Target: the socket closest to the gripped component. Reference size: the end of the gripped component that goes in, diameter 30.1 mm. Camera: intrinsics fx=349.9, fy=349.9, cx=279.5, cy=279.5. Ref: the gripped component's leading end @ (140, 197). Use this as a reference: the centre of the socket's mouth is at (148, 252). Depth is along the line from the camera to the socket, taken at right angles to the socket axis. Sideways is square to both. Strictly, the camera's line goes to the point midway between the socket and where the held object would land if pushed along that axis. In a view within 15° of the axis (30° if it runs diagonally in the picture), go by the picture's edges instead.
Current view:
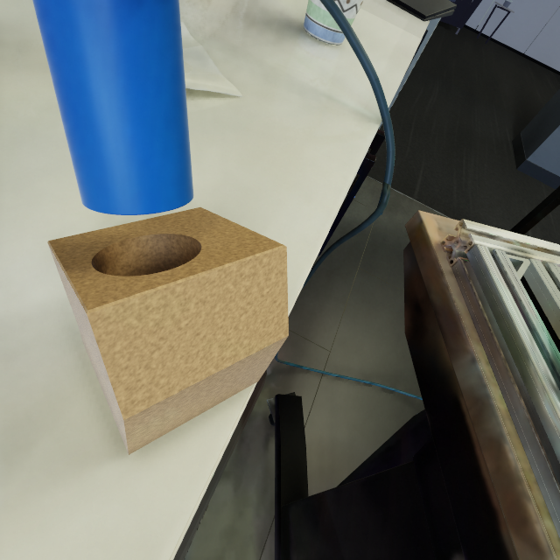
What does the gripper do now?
Swing the gripped component's rear end 3° left and 4° to the far side, pivoting on its leading end. Shift the gripped component 0.0011 m left and 0.0031 m to the near side. Then guide it straight in.
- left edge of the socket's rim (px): (90, 262)
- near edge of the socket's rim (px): (153, 273)
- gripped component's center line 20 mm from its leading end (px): (128, 122)
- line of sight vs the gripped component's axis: 73°
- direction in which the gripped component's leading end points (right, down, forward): [-0.05, 0.86, 0.51]
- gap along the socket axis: 0.0156 m
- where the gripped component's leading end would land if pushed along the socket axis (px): (151, 248)
